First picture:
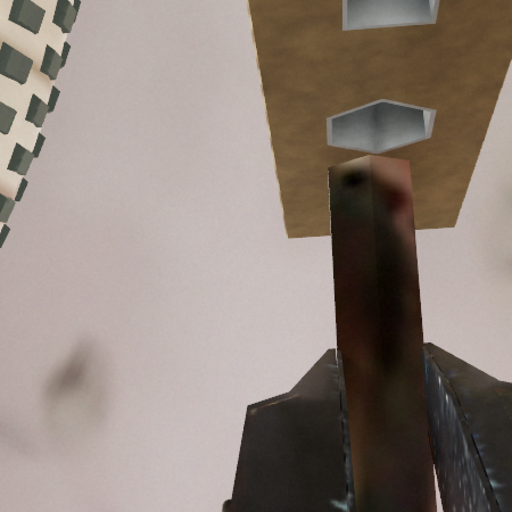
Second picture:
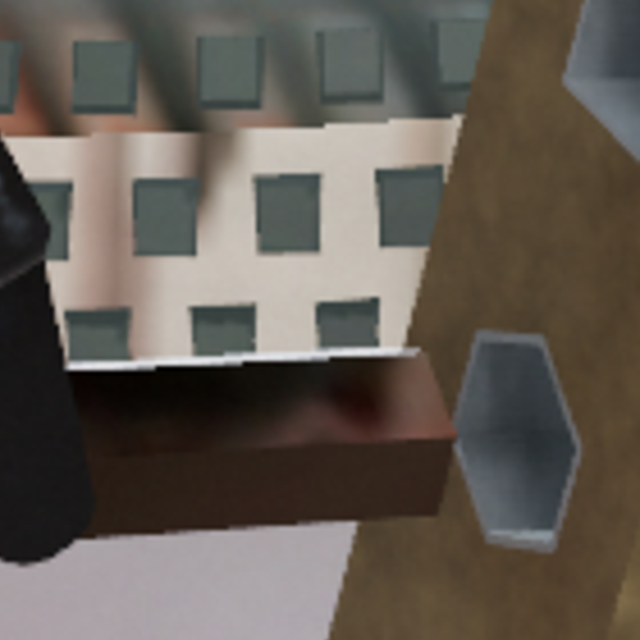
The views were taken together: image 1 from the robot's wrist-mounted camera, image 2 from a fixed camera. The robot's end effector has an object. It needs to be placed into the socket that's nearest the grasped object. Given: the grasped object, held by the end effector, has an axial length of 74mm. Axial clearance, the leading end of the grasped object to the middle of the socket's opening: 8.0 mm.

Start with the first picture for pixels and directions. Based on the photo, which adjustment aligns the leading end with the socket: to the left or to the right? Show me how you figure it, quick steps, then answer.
Leading end at (367, 173), socket at (380, 128)
Gap along the axis ≈ 8.0 mm
Pushed straight in, it lands at (364, 130)
Its miss has a component of 16.0 px to the left
Scale that way ≈ 5.89 px/mm
Offset = 16.0 / 5.89 = 2.7 mm
Final answer: Right
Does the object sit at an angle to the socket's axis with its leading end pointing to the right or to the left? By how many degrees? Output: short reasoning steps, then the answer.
Leading end at (367, 173)
50 mm back along its center line: (398, 474)
If it were straight, that would be at (393, 474)
The difference has a component of 5.2 px to the right
At about 6.64 px/mm, that's 5.2 / 6.64 = 0.8 mm
Its rear end leans asin(0.8 / 50) = 1° that way, so its leading end points to the left
Final answer: Left, 1 degree
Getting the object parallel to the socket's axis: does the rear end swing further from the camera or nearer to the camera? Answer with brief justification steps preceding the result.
Leading end at (367, 173)
50 mm back along its center line: (398, 474)
If it were straight, that would be at (393, 474)
The difference has a component of 1.1 px further from the camera
At about 0.64 px/mm, that's 1.1 / 0.64 = 1.7 mm
Its rear end leans asin(1.7 / 50) = 2° that way, so its leading end points nearer to the camera
Final answer: Nearer
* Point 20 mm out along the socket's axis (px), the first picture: (389, 237)
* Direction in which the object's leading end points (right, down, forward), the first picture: [-0.07, -0.96, 0.26]
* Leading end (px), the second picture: (407, 430)
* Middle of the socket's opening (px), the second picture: (514, 440)
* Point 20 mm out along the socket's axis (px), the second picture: (286, 449)
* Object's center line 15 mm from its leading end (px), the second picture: (234, 444)
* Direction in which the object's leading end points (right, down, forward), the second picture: [0.87, -0.05, 0.48]
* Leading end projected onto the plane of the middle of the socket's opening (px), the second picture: (497, 427)
